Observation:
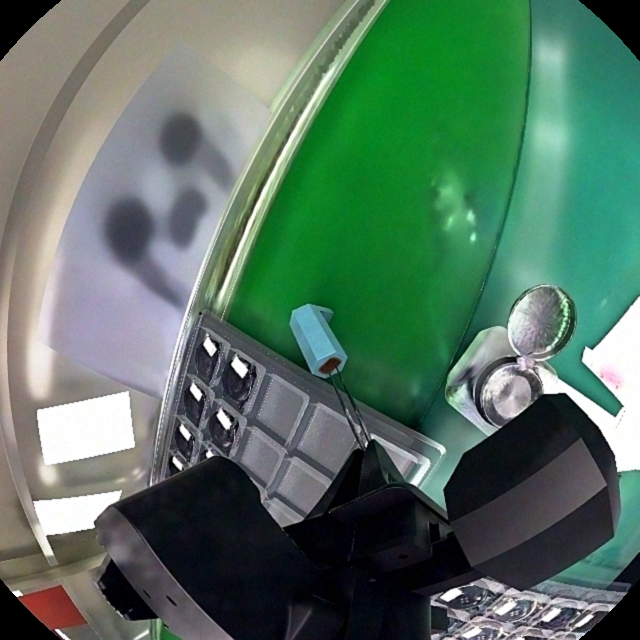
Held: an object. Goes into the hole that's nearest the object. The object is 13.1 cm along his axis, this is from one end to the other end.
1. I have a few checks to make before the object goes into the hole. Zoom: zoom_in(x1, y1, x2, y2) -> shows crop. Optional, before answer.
zoom_in(290, 310, 390, 410)
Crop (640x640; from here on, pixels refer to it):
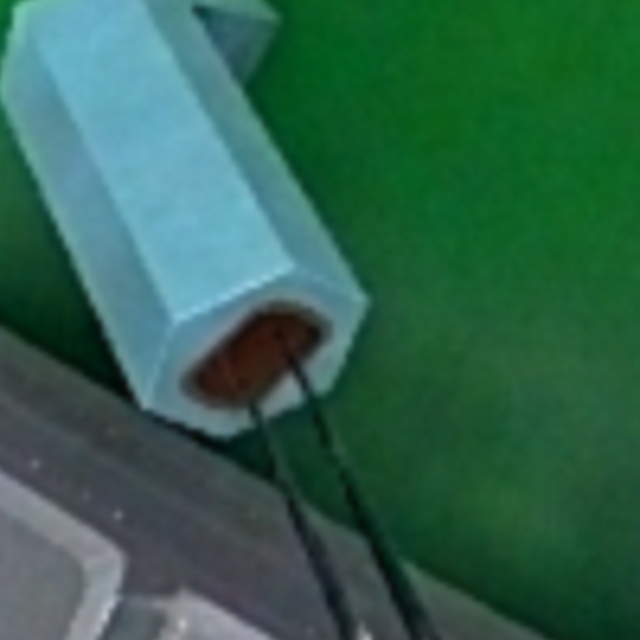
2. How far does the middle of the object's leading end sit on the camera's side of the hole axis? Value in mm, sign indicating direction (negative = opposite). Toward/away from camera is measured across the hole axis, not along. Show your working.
Leading end at [255, 343], hole at [257, 358]
Gap along the axis ≈ 1.1 mm
Pushed straight in, it lands at [251, 336]
Its miss has a component of 21.8 px closer to the camera
Scale that way ≈ 5.34 px/mm
Offset = 21.8 / 5.34 = 4.1 mm
Answer: 4.1
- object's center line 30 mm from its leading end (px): [360, 576]
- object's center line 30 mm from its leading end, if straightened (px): [371, 559]
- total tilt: 6°
